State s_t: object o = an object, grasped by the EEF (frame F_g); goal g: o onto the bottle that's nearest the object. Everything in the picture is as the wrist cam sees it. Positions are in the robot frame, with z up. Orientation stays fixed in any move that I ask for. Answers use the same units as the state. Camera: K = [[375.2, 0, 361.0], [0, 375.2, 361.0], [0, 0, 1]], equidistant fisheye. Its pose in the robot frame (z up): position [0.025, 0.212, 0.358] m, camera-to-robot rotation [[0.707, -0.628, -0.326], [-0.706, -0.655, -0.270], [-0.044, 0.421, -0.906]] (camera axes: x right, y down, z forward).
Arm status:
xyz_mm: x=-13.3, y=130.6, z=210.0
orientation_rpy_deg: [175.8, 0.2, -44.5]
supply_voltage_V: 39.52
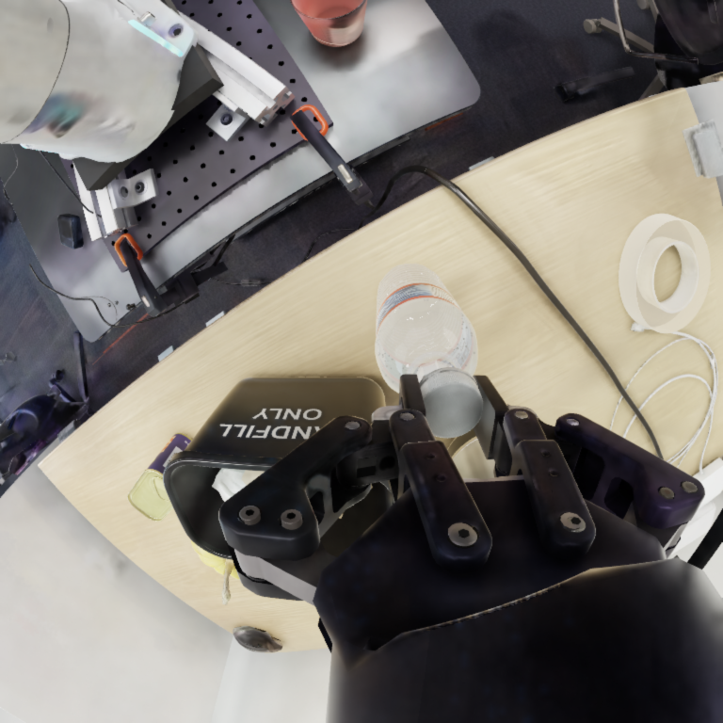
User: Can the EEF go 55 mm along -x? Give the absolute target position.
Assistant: x=-68.3, y=130.6, z=210.0

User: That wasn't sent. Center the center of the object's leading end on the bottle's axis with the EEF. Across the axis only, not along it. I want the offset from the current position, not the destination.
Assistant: x=-7.3, y=-8.3, z=0.0
